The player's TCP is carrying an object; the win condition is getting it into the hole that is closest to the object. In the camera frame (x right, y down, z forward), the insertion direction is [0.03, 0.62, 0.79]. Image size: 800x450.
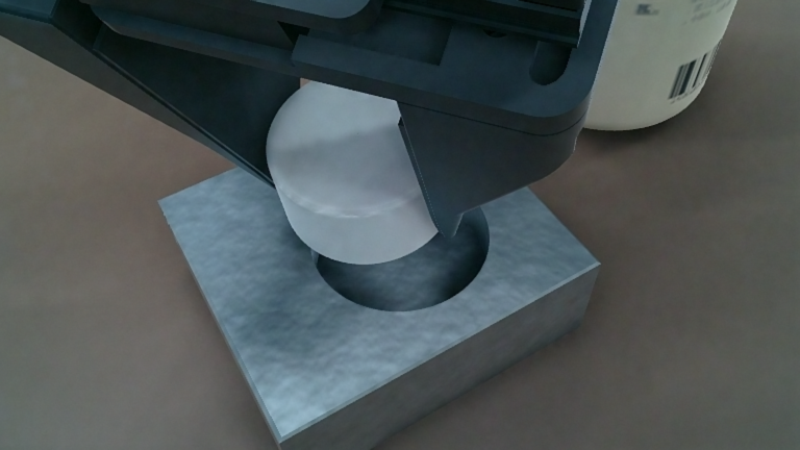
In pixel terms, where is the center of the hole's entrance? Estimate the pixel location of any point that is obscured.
[399, 234]

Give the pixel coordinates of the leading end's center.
[369, 188]

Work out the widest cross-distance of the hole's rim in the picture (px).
179

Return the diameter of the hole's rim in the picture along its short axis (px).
142

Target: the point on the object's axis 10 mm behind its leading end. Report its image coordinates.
[364, 162]

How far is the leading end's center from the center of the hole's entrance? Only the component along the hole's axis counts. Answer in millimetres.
9 mm

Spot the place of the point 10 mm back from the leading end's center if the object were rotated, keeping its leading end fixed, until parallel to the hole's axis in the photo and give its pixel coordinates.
[366, 157]

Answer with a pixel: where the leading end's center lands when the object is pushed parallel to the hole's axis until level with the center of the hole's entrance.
[372, 212]

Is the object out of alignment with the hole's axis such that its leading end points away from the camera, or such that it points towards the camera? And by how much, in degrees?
8° away

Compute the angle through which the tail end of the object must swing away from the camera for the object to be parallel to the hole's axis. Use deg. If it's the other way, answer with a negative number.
8

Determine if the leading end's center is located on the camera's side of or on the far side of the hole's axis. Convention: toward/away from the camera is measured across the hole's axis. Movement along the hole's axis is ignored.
far side

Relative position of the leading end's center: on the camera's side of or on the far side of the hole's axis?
far side

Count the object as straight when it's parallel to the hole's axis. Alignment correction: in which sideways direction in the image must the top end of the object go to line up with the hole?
Right

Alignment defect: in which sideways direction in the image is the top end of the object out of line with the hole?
Left
